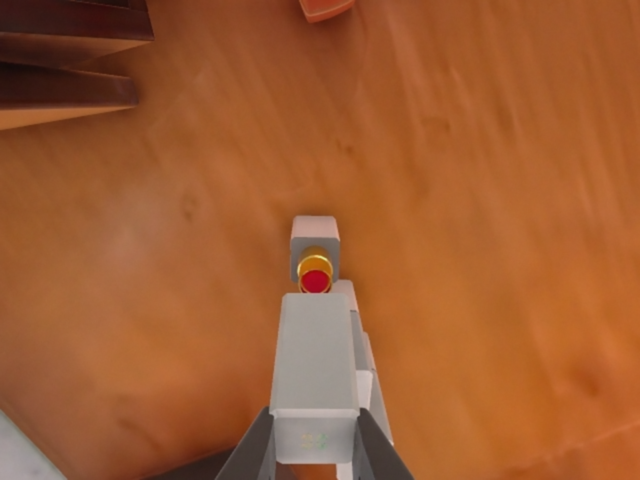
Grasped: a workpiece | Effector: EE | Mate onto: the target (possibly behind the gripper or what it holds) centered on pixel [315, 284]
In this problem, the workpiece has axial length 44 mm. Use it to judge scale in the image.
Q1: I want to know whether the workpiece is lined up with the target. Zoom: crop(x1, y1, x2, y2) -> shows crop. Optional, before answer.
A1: crop(180, 200, 440, 460)
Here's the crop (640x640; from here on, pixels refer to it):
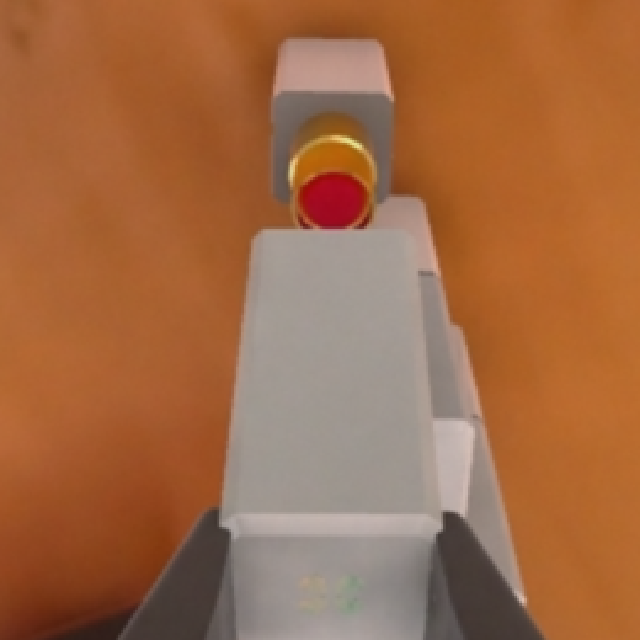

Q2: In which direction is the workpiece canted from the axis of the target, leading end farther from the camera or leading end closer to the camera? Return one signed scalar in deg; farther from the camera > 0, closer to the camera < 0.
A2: -12

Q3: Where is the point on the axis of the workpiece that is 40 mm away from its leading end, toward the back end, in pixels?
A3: (331, 559)

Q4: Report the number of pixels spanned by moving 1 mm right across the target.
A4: 6.4

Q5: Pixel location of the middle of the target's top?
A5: (333, 207)

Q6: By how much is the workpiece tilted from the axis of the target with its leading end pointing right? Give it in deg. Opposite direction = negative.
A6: +1

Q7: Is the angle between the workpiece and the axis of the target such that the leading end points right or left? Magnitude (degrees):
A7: Right, 1°

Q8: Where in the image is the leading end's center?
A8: (334, 290)

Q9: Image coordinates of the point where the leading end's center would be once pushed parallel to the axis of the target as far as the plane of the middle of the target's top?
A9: (332, 218)

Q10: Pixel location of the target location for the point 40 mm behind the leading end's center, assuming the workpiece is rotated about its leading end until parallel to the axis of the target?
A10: (338, 499)

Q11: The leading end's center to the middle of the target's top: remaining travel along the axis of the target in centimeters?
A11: 2.19 cm

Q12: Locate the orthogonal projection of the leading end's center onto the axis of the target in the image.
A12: (335, 278)

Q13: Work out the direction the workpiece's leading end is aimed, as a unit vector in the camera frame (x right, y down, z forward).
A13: [0.00, -0.52, 0.85]

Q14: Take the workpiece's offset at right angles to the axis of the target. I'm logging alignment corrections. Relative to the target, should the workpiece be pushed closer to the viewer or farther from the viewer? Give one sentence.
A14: It should be pushed closer to the viewer.

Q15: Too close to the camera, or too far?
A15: Too far.
